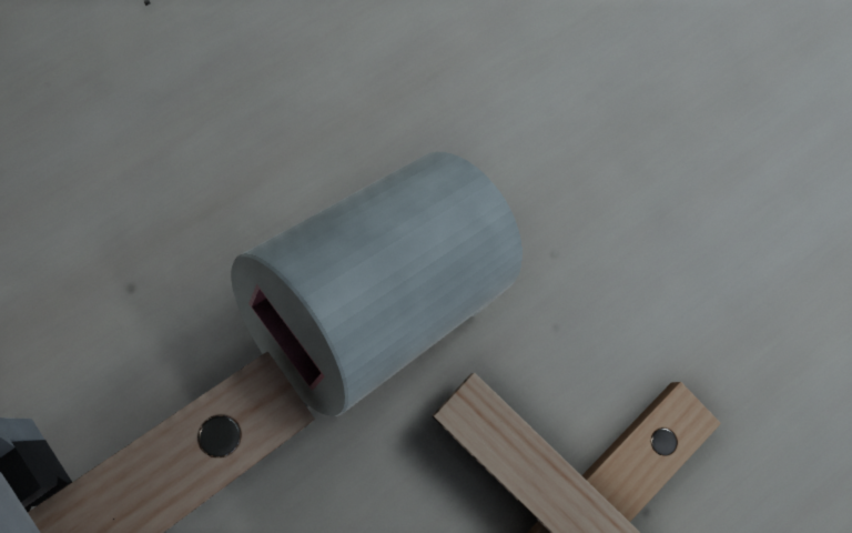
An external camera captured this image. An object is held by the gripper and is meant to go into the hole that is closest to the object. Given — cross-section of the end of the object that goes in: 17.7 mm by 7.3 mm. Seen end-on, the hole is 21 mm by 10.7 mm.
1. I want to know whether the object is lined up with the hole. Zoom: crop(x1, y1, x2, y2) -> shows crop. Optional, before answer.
crop(0, 93, 440, 533)
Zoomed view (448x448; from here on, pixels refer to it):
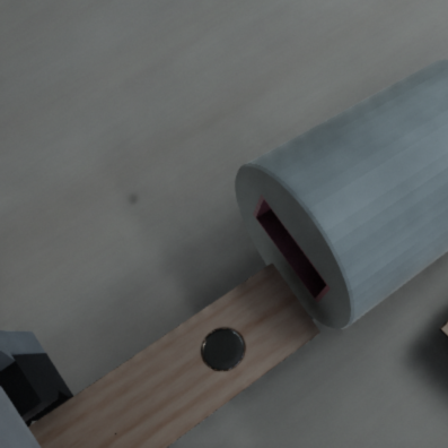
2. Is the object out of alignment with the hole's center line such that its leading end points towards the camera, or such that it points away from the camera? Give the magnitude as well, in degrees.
Towards, 7°
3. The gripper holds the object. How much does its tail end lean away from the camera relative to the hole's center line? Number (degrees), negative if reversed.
7
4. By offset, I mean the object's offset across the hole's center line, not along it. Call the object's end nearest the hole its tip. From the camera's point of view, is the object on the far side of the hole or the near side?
The far side
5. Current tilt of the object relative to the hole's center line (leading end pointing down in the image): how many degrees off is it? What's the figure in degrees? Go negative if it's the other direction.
-1
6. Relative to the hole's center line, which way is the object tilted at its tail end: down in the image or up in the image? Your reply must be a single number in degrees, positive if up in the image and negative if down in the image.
-1
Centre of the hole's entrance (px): (290, 249)
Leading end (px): (294, 298)
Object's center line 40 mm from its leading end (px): (116, 426)
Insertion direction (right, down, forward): [0.71, -0.47, 0.53]
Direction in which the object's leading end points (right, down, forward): [0.75, -0.52, 0.42]
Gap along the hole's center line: 2.0 mm
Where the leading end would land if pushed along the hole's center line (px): (302, 293)
